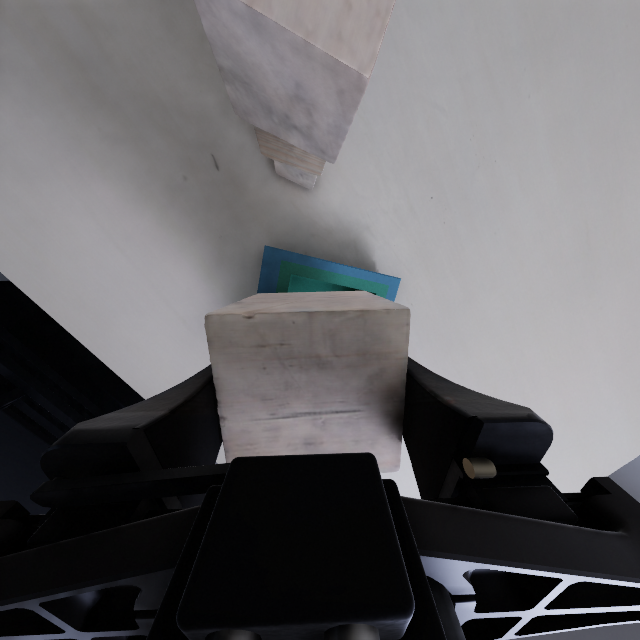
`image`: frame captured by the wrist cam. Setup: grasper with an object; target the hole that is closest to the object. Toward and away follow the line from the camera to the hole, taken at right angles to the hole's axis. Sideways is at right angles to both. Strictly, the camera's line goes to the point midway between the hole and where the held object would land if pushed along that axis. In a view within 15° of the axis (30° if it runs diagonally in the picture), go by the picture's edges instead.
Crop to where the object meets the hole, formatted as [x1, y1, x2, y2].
[190, 230, 430, 470]
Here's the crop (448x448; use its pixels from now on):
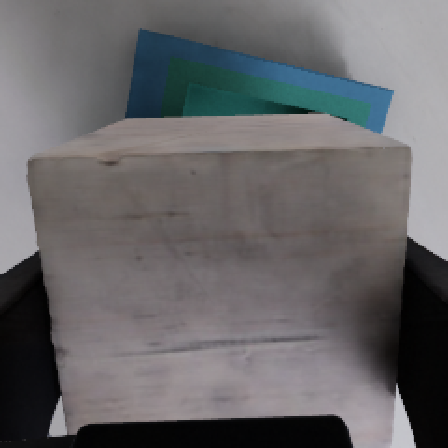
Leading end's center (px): (230, 207)
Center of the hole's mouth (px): (253, 179)
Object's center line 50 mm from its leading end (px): (229, 261)
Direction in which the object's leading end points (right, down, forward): [-0.02, -0.22, 0.97]
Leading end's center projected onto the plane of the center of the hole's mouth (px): (223, 186)

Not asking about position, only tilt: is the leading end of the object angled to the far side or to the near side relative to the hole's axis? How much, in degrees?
Far side, 4 degrees

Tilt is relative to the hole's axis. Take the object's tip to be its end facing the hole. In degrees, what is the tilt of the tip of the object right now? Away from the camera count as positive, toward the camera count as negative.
+4°

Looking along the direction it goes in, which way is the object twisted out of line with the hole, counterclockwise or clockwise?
It's twisted 14° counterclockwise out of line.

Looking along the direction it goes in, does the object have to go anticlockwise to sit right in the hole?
No

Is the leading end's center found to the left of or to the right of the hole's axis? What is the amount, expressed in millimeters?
Left, 15 mm

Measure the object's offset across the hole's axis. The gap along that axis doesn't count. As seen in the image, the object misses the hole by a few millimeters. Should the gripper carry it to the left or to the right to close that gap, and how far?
To the right, 15 mm

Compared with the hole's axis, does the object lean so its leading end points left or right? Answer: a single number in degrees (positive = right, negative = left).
6

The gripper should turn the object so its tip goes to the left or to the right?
So the tip goes to the left.
